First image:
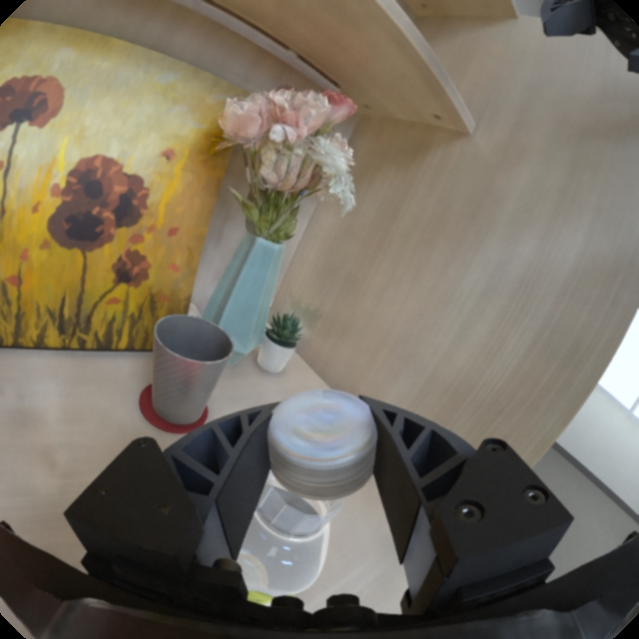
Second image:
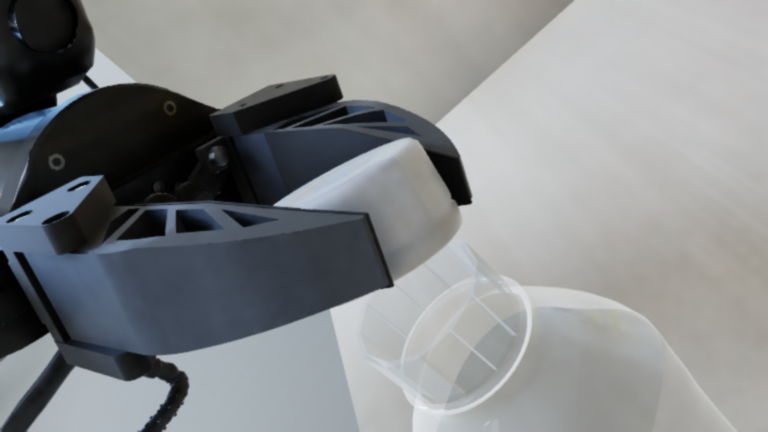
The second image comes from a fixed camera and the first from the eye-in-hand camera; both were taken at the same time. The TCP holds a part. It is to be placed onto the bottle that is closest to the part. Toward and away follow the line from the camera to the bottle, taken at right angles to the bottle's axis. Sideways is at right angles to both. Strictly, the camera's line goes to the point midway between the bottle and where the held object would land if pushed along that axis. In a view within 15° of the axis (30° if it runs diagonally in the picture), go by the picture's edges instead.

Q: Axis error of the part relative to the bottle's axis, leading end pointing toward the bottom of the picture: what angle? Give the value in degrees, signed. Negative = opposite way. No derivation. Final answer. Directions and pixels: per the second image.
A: 20
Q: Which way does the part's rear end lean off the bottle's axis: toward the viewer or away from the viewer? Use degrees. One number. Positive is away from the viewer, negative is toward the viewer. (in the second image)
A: 16
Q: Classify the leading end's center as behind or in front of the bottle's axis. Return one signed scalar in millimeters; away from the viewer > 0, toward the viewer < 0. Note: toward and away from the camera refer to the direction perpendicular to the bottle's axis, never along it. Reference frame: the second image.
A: -1
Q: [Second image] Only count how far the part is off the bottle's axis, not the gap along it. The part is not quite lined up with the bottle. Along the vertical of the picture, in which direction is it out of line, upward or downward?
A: Upward
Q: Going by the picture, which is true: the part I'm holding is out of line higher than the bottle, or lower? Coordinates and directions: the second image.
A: higher
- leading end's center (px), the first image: (322, 458)
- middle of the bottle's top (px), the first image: (308, 482)
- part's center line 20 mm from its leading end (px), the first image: (322, 421)
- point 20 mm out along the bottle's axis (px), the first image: (330, 453)
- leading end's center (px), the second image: (379, 260)
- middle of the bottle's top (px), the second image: (413, 299)
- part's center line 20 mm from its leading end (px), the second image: (336, 180)
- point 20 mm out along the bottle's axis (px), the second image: (356, 248)
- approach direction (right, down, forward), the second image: [0.64, 0.60, 0.48]
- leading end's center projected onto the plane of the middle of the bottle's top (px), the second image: (420, 296)
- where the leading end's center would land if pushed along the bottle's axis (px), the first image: (307, 478)
